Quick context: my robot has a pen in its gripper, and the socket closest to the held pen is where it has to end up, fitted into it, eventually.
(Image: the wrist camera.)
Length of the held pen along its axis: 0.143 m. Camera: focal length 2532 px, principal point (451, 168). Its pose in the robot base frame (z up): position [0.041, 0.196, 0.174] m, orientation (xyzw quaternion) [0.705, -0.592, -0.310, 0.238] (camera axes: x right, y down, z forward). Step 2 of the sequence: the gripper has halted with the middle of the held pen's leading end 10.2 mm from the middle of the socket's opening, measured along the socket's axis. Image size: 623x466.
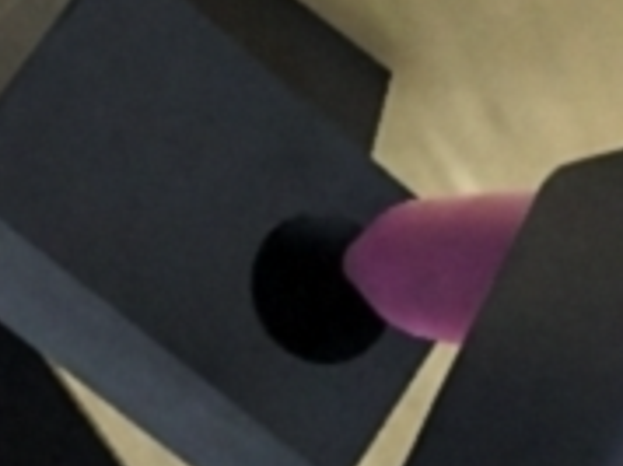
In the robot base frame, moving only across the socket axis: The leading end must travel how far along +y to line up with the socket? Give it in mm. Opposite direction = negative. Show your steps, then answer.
Move down in the image ≈ 1.6 mm, along [-0.65, -0.25, 0.72]
Move farther from the camera ≈ 1.7 mm, along [-0.22, -0.84, -0.49]
y: 1.6 × -0.25 + 1.7 × -0.84 = -1.8 mm
So: -1.8
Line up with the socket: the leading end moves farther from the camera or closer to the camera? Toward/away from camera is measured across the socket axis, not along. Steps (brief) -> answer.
Leading end at (361, 263), socket at (323, 287)
Gap along the axis ≈ 10.2 mm
Pushed straight in, it lands at (302, 268)
Its miss has a component of 20.3 px closer to the camera
Scale that way ≈ 11.9 px/mm
Offset = 20.3 / 11.9 = 1.7 mm
So: farther
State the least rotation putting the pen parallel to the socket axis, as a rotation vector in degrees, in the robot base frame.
[5, 4, -3]
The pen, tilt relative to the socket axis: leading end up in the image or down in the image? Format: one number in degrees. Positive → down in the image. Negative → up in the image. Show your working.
Leading end at (361, 263)
20 mm back along its center line: (463, 270)
If it were straight, that would be at (495, 253)
The difference has a component of 14.8 px down in the image
At about 15.32 px/mm, that's 14.8 / 15.32 = 1.0 mm
Its back end leans asin(1.0 / 20) = 3° that way, so its leading end points up in the image
So: -3
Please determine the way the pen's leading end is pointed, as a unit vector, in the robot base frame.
[-0.72, 0.39, -0.58]
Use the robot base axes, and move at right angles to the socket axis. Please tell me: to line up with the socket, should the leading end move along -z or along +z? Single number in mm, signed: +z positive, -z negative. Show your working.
Move down in the image ≈ 1.6 mm, along [-0.65, -0.25, 0.72]
Move farther from the camera ≈ 1.7 mm, along [-0.22, -0.84, -0.49]
z: 1.6 × 0.72 + 1.7 × -0.49 = 0.3 mm
So: 0.3
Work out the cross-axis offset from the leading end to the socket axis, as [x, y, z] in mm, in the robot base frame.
[-1.4, -1.8, 0.3]
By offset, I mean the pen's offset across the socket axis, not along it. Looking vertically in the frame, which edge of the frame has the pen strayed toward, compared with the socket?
The top edge
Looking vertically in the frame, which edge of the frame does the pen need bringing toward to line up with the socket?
The bottom edge
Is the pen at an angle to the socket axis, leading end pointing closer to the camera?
no
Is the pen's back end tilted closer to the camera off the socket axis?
yes
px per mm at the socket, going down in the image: 13.1
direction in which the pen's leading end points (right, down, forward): [-0.37, 0.01, 0.93]
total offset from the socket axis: 2.4 mm
